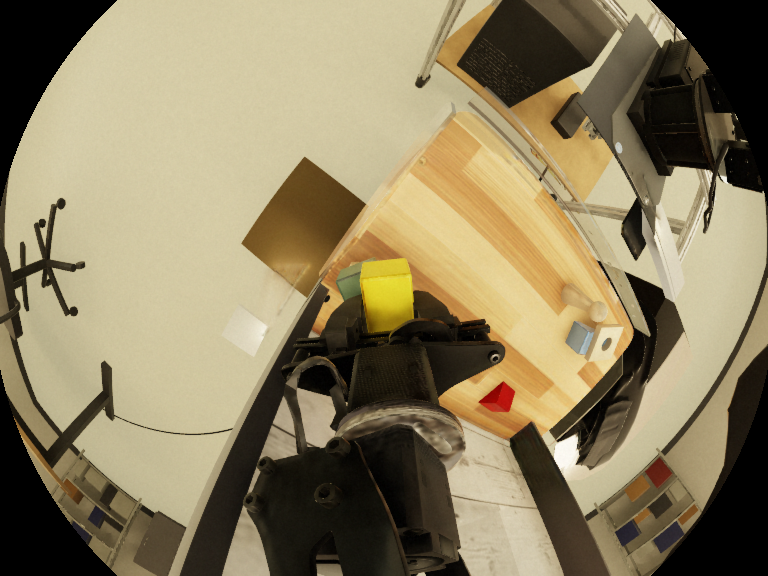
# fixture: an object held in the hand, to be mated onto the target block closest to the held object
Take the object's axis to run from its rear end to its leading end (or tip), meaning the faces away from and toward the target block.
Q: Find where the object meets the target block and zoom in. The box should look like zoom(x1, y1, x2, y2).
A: zoom(290, 200, 450, 360)
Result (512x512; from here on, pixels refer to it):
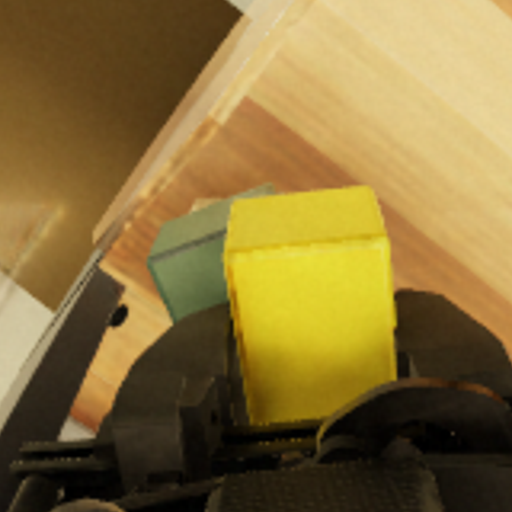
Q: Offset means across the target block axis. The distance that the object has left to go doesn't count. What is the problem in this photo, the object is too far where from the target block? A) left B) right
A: B
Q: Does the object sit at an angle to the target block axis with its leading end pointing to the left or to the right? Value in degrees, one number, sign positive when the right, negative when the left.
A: 1.1
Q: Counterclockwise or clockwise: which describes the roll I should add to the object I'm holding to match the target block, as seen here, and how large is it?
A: Counterclockwise, 13.0°.
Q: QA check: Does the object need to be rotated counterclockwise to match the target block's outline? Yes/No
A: Yes
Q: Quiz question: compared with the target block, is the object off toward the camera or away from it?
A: Away from it
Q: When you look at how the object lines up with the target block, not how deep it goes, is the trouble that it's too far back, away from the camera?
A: Yes
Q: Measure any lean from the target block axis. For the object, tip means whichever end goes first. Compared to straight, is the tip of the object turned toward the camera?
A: Yes
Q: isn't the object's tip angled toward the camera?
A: yes
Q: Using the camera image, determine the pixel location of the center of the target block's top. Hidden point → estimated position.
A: x=232, y=299
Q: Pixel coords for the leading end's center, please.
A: x=318, y=328
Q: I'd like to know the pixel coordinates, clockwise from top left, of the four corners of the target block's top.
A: x=141, y=259, x=273, y=211, x=321, y=338, x=195, y=381
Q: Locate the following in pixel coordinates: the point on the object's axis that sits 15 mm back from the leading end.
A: x=320, y=363
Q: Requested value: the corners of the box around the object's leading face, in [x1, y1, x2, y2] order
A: [230, 182, 394, 453]
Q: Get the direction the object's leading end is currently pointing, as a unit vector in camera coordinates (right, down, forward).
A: [-0.01, -0.40, 0.92]
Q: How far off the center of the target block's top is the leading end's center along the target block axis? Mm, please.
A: 3 mm
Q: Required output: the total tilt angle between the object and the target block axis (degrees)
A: 4.3
